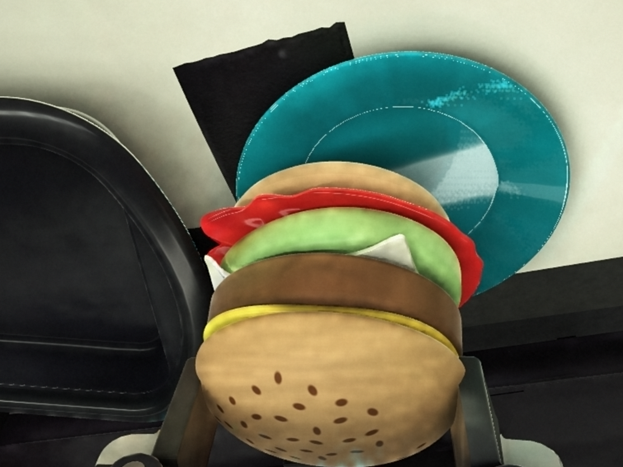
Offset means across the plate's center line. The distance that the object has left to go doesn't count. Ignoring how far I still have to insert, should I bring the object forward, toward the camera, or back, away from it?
I should bring it back.

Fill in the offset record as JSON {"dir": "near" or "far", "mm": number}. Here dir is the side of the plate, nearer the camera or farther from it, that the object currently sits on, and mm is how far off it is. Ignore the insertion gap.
{"dir": "near", "mm": 2}

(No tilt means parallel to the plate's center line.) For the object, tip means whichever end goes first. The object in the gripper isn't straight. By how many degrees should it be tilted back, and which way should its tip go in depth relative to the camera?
12°, tip away from the camera

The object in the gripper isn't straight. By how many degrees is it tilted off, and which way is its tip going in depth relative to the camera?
12°, tip toward the camera

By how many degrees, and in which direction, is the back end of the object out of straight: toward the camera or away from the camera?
12°, away from the camera

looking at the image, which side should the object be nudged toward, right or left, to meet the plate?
right
